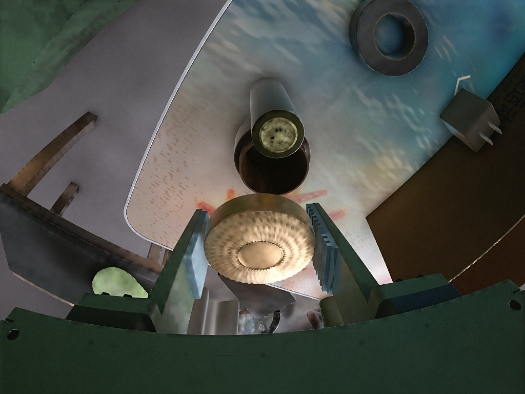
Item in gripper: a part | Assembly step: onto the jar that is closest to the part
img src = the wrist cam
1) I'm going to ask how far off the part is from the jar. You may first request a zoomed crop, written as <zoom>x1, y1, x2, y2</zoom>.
<zoom>140, 100, 350, 310</zoom>
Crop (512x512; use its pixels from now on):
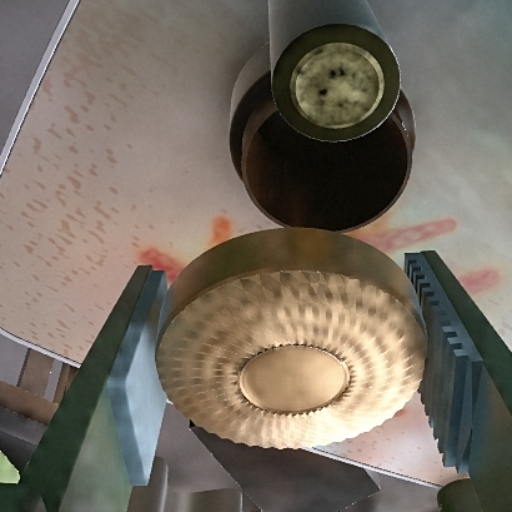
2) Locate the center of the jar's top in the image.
(327, 167)
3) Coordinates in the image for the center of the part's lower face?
(290, 330)
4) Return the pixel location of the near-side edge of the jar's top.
(320, 88)
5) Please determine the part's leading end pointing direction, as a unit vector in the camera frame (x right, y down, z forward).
[-0.05, -0.61, 0.79]
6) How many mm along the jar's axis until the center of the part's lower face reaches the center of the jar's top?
53.2 mm
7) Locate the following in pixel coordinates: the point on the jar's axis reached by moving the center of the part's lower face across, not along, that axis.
(351, 305)
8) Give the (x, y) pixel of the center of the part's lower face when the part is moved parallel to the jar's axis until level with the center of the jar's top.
(282, 189)
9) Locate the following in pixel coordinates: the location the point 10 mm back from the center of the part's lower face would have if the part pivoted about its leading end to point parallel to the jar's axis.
(292, 366)
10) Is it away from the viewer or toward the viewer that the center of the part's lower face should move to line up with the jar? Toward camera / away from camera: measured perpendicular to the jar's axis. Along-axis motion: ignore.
toward
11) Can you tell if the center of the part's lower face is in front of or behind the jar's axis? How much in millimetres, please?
behind, 5.5 mm
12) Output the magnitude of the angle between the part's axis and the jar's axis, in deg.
0°
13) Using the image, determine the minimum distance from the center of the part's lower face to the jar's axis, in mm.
14.1 mm
